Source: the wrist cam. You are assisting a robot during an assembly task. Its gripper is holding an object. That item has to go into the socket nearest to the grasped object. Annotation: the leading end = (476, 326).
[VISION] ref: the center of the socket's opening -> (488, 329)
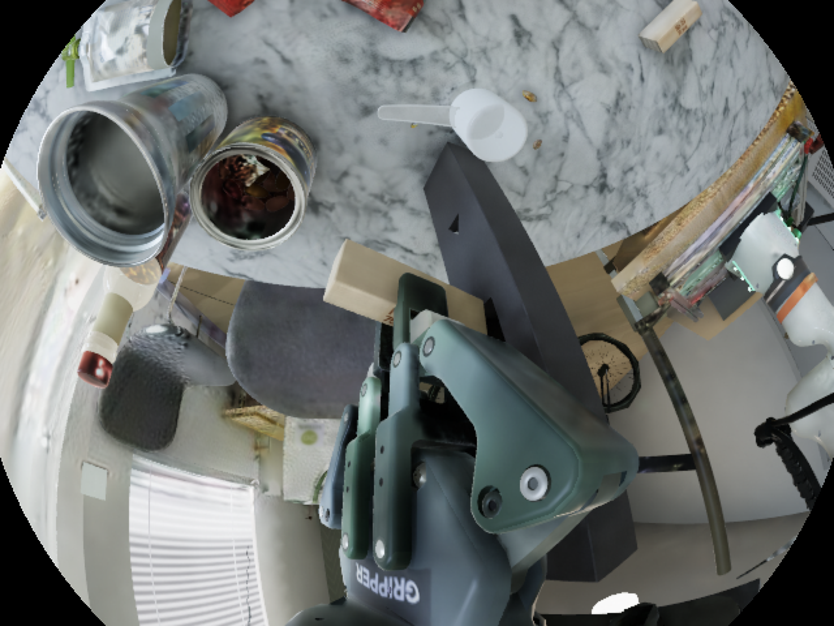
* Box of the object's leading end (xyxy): [465, 300, 489, 354]
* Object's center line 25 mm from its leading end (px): (435, 309)
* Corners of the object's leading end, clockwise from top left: (465, 314), (483, 300), (489, 341), (469, 354)
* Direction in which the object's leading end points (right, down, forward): [0.85, 0.34, 0.40]
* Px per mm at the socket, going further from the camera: 1.2
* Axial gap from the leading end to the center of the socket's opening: 4.4 mm
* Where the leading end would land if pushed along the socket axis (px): (483, 327)
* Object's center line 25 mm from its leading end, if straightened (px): (432, 321)

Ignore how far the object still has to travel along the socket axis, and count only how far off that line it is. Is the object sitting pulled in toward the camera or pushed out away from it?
Pushed out away from the camera, 4.3 mm.

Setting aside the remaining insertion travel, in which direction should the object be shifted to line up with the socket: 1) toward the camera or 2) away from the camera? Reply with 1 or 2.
1

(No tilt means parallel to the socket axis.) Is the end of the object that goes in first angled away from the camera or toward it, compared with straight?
away

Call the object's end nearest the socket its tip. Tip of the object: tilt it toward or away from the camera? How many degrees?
Toward, 2°

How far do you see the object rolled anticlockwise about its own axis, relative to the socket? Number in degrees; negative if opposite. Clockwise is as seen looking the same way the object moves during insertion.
-1
